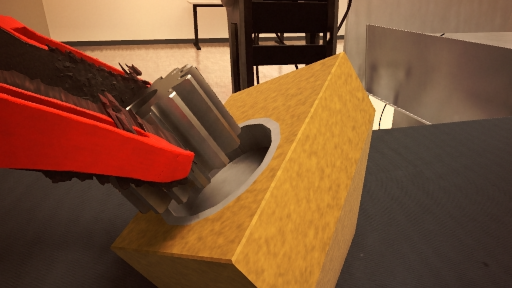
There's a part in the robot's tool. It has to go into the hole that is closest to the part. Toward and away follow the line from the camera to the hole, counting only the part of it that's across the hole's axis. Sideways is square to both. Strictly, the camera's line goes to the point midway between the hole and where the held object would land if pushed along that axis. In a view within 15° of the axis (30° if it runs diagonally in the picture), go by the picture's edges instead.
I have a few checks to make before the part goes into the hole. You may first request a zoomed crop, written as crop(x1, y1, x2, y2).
crop(110, 68, 330, 288)
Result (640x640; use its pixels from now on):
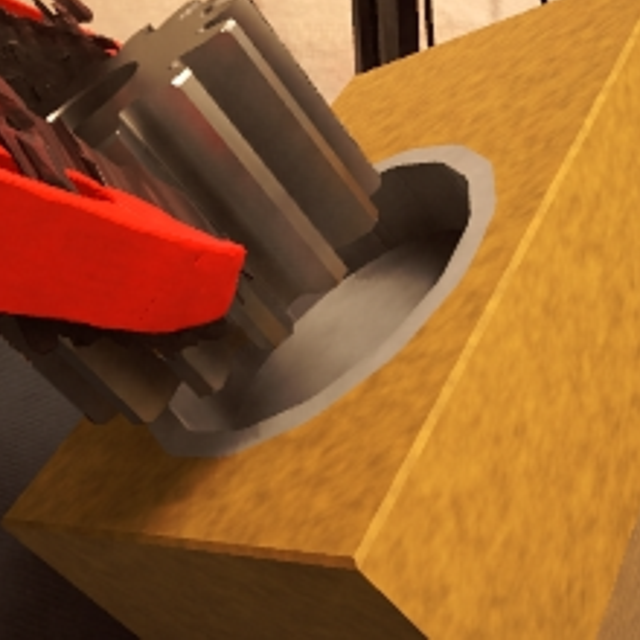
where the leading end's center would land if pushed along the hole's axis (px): [271, 327]
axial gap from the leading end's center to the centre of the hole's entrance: 7.7 mm
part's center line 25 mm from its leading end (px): [81, 113]
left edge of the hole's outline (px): [171, 411]
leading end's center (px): [229, 282]
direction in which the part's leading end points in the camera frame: [0.53, 0.73, 0.44]
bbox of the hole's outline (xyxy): [170, 162, 469, 431]
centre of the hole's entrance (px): [315, 284]

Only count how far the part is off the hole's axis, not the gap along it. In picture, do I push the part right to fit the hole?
Yes

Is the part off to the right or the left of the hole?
It's off to the left.

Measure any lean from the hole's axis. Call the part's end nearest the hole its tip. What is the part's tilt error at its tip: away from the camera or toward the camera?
The tip is off by 2° away from the camera.

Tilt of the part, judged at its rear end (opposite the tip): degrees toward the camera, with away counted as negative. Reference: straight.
2°
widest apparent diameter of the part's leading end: 377 px
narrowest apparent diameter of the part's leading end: 141 px

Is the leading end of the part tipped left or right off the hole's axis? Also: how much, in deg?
left, 1°
